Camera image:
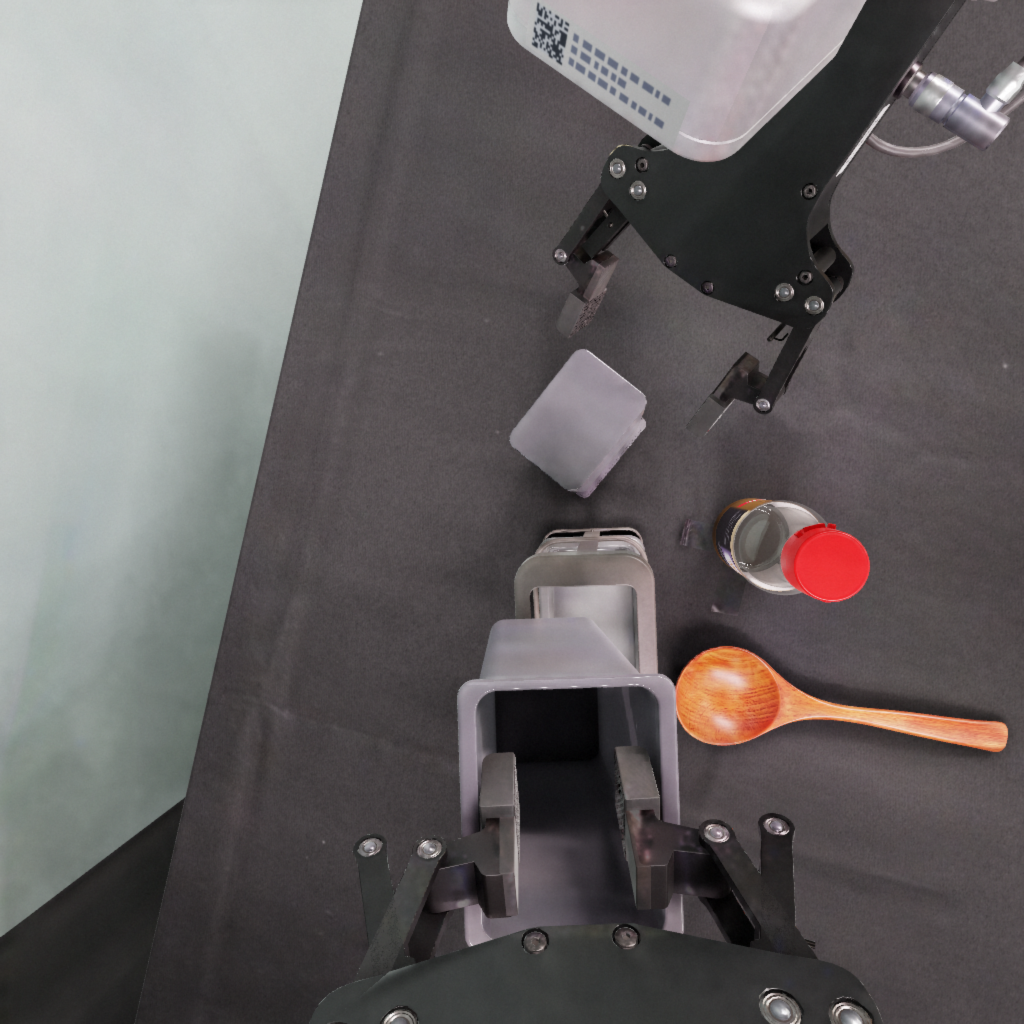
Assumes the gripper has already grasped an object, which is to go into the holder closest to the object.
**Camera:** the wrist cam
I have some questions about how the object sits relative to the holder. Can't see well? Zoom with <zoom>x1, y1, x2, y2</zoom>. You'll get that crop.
<zoom>220, 510, 690, 980</zoom>
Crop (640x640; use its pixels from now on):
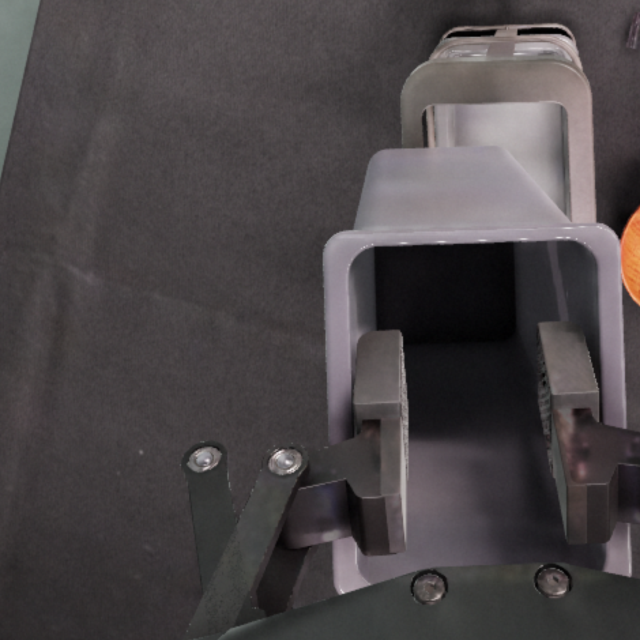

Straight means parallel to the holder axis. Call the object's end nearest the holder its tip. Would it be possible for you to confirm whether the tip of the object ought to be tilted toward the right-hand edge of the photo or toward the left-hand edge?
It ought to be tilted toward the right-hand edge.

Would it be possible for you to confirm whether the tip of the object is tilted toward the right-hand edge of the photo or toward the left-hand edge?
It is tilted toward the left-hand edge.

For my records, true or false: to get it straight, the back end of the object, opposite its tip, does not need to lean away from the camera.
False

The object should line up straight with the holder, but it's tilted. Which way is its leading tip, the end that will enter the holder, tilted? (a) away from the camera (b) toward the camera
a

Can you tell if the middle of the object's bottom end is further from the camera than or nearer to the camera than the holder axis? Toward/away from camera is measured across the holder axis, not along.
Further

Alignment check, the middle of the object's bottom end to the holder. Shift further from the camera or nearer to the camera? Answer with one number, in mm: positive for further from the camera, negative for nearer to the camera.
-11.7
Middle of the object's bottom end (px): [443, 245]
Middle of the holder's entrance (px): [497, 201]
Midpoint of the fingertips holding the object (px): [471, 374]
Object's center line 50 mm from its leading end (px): [453, 295]
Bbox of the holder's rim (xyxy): [420, 101, 574, 300]
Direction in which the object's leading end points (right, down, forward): [0.00, 0.01, 1.00]
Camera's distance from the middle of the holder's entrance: 31.0 cm
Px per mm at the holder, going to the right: 3.2

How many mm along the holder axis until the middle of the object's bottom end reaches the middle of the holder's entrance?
Hard to tell from nearly end-on: probably 0 to 24 mm. A look from the side would help.
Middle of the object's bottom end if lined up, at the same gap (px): [494, 218]
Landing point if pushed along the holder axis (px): [449, 227]
